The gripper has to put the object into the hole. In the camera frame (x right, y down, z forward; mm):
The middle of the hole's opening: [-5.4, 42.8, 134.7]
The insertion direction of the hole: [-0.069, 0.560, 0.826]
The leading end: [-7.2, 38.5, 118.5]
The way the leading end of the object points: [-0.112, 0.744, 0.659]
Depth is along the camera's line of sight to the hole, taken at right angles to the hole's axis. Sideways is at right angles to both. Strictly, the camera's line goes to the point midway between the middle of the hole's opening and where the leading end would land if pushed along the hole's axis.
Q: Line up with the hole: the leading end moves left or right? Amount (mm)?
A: right, 2.6 mm
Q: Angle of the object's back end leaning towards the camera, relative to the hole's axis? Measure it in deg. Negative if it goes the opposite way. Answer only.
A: -14
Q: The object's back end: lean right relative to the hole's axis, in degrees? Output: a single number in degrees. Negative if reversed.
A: 2
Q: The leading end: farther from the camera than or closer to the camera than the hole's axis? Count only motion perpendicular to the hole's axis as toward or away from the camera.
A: closer
